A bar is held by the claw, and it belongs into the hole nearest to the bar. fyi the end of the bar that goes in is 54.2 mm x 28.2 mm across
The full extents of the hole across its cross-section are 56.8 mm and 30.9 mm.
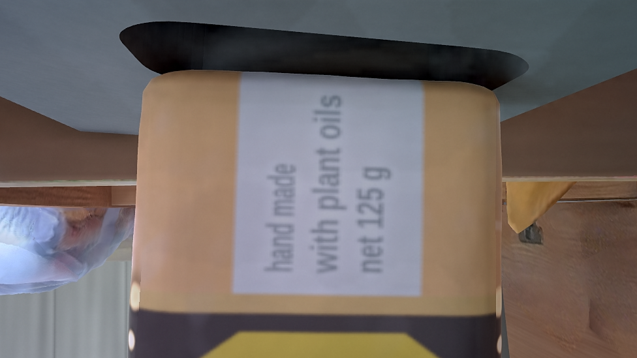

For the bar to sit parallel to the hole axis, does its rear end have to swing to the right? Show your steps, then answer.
Leading end at (323, 87)
30 mm back along its center line: (318, 274)
If it were straight, that would be at (313, 274)
The difference has a component of 5.1 px to the right
At about 6.34 px/mm, that's 5.1 / 6.34 = 0.8 mm
Its rear end leans asin(0.8 / 30) = 2° that way, so its leading end points to the left
So: No

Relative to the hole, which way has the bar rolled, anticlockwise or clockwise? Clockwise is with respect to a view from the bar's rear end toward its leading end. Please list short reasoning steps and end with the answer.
Across its leading end, its midline runs from (165, 81) to (475, 93)
Matched to the hole, that would run from (163, 79) to (472, 94)
So it's rolled about 3° anticlockwise
So: Anticlockwise

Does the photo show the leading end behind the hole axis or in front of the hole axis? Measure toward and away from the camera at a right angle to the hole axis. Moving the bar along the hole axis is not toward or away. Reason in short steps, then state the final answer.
Leading end at (323, 87), hole at (325, 69)
Gap along the axis ≈ 1.4 mm
Pushed straight in, it lands at (323, 78)
Its miss has a component of 9.4 px away from the viewer
Scale that way ≈ 1.71 px/mm
Offset = 9.4 / 1.71 = 5.5 mm
So: Behind
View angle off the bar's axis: 76°
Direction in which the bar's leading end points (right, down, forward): [0.02, -1.00, 0.06]
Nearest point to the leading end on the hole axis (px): (325, 78)
